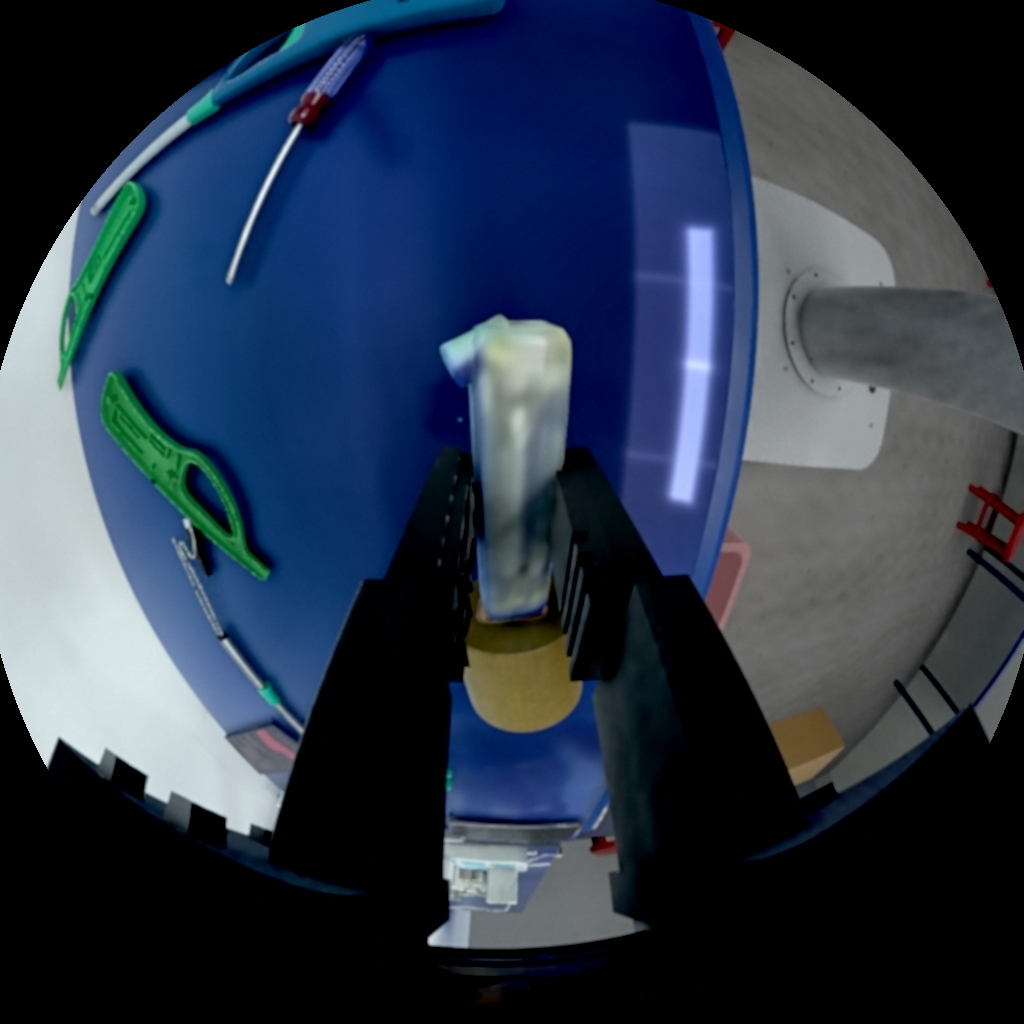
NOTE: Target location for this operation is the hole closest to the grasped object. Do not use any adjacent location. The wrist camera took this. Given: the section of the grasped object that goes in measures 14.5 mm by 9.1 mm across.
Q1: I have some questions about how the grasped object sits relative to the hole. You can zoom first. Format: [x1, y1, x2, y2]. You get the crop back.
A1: [340, 340, 700, 700]
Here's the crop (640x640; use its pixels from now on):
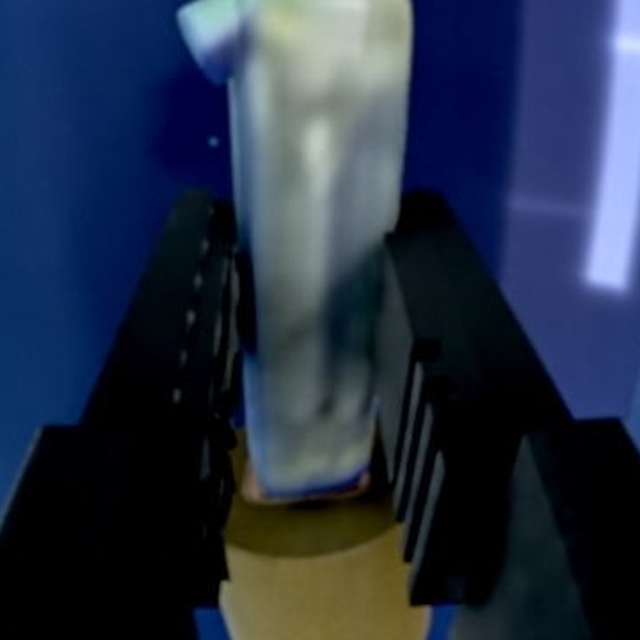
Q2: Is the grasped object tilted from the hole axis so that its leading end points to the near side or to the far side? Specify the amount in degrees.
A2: 13° to the far side
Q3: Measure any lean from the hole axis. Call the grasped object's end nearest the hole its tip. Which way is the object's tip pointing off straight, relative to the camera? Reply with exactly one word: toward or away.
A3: away
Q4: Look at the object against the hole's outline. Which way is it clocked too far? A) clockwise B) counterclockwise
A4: B
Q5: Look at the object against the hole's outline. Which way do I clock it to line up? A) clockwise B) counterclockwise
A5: A
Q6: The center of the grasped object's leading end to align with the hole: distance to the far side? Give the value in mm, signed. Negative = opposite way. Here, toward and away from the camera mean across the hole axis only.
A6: 3
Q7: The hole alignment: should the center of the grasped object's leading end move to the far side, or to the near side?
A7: far side
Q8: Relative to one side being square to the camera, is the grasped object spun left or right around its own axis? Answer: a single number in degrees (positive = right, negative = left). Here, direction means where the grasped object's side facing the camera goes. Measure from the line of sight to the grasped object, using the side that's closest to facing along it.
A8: 13
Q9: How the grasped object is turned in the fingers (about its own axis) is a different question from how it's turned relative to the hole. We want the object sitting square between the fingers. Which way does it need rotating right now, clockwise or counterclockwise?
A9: It needs rotating clockwise, by 10°.
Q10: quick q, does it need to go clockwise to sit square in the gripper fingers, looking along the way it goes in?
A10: yes
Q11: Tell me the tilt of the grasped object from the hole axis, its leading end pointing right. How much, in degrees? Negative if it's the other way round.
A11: -6
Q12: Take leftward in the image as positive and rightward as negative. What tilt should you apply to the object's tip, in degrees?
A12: -6°
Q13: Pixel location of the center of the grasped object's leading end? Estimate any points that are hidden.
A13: (308, 476)
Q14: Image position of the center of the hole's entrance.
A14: (307, 472)
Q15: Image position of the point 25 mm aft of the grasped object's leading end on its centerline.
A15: (310, 327)
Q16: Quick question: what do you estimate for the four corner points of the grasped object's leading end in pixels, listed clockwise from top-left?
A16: (255, 460), (348, 445), (363, 491), (265, 508)
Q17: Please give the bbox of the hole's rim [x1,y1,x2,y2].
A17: [248, 444, 367, 501]
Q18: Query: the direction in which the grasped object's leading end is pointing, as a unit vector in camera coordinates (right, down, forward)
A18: [-0.01, 0.80, 0.59]
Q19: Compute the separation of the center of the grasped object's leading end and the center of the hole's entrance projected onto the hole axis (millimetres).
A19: 1
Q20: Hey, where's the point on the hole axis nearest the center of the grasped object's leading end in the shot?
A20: (306, 464)
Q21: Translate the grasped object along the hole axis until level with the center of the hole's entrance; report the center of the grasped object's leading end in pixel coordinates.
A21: (309, 484)
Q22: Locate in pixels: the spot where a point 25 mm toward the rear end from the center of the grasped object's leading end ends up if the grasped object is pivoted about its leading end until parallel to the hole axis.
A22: (282, 304)
